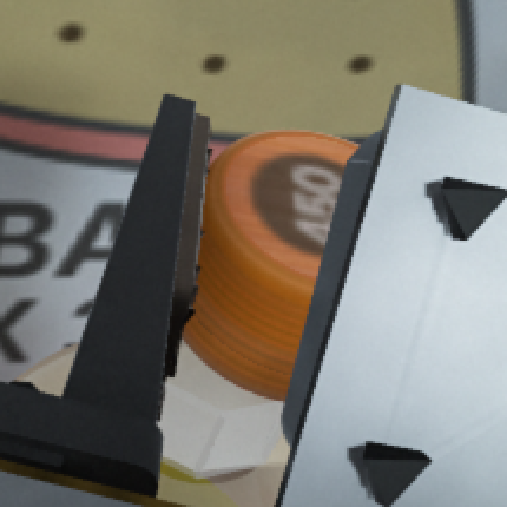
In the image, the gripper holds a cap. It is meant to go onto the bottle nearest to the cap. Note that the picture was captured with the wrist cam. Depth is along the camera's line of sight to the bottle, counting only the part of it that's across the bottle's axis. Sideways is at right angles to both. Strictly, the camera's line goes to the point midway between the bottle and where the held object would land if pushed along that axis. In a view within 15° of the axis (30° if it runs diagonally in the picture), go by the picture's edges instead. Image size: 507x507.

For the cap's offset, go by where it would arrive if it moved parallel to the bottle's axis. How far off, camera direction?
3 mm too far from the camera.
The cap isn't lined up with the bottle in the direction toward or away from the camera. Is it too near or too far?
Too far
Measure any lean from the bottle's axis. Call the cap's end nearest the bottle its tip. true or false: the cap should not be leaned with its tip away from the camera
false
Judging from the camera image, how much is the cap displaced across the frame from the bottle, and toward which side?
5 mm toward the right
